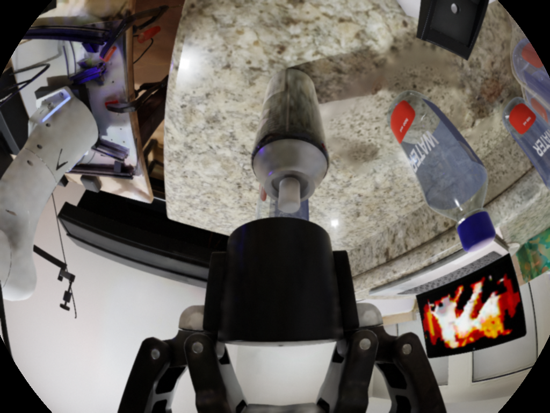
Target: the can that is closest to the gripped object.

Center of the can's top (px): (289,208)
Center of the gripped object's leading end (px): (279,247)
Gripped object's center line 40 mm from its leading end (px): (280,328)
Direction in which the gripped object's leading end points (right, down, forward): [-0.01, -0.76, 0.65]
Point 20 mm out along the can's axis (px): (287,241)
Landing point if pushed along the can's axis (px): (281,210)
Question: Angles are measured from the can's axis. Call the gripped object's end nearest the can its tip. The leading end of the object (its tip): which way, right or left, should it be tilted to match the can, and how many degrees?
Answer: Right, 4°
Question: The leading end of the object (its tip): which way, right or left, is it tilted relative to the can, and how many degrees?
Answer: Left, 4°
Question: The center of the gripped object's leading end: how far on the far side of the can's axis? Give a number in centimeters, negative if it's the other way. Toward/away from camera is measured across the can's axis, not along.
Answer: +0.3
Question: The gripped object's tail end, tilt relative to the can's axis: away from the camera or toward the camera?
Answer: Toward
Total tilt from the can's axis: 7 degrees
